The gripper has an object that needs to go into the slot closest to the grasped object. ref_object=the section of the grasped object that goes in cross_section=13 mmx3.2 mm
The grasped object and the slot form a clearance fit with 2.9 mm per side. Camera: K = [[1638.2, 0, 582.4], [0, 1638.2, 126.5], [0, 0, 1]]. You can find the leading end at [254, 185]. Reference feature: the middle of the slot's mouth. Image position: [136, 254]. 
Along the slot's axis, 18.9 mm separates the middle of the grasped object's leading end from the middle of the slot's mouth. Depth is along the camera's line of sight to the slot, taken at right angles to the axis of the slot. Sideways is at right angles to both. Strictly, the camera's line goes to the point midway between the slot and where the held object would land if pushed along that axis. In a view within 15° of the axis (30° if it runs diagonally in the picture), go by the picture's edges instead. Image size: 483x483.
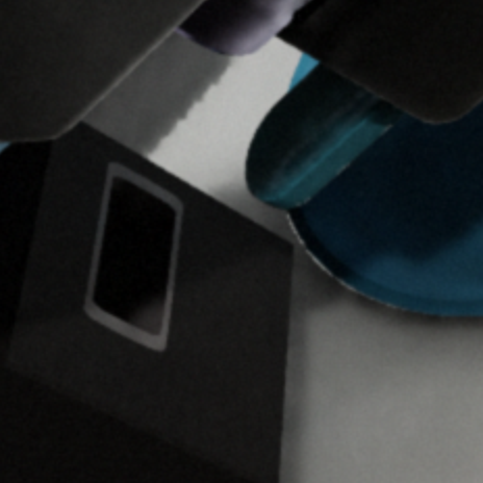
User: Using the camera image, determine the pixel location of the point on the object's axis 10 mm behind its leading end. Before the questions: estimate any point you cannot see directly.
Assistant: [318, 126]
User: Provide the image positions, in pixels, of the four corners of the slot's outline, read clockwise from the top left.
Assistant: [113, 172], [177, 208], [160, 340], [91, 305]
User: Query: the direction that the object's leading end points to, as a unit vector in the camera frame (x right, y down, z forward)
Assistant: [-0.72, 0.61, 0.32]
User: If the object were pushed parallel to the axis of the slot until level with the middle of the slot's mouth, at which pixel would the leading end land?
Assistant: [140, 268]
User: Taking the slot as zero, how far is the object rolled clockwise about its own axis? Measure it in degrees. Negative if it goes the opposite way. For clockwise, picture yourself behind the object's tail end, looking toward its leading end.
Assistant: -5
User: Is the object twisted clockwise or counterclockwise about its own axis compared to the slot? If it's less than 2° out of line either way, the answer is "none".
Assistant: Counterclockwise
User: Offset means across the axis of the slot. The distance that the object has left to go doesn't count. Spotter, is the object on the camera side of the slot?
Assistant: Yes
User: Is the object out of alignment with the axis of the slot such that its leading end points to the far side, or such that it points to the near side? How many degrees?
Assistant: Near side, 8°
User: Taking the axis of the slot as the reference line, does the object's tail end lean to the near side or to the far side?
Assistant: Far side
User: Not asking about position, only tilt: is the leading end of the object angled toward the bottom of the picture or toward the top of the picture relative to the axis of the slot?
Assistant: Down
